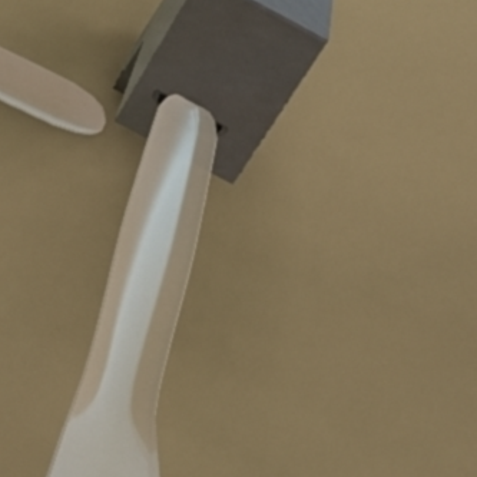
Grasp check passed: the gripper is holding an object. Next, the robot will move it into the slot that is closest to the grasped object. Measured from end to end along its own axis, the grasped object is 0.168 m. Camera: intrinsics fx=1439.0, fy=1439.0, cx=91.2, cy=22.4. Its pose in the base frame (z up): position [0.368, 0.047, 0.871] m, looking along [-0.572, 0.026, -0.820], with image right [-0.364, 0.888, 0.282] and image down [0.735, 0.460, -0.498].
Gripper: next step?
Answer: Tilt the object's back end 2.3° away from the viewer, pivoting on its leading end. Move the object 4 mm away from the viewer. Then push it straight in.

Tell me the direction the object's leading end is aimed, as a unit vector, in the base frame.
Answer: [-0.86, -0.01, -0.50]

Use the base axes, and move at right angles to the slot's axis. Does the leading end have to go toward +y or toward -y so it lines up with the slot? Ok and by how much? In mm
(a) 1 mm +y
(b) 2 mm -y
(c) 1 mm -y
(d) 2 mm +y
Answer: a

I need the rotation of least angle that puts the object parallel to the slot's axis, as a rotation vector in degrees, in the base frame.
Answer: [0, 2, 0]
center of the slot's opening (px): [186, 117]
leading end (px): [190, 102]
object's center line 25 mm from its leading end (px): [174, 169]
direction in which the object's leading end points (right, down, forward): [0.17, -0.39, 0.91]

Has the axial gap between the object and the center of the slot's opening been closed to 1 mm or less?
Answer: yes
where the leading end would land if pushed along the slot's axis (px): [191, 101]
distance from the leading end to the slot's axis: 4 mm
